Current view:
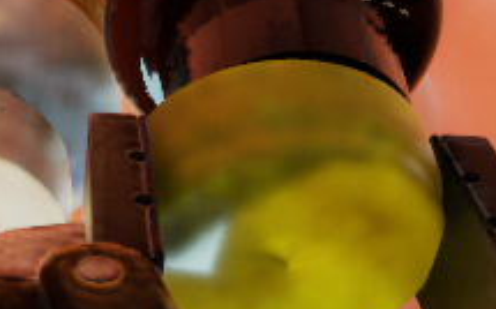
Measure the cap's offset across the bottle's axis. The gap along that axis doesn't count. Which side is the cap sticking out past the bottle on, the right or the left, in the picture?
left

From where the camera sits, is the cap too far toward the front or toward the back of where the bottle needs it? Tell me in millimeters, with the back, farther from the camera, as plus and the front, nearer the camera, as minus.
+1 mm

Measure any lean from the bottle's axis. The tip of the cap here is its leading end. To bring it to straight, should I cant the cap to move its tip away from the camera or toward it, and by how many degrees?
Tip away from the camera, 4°
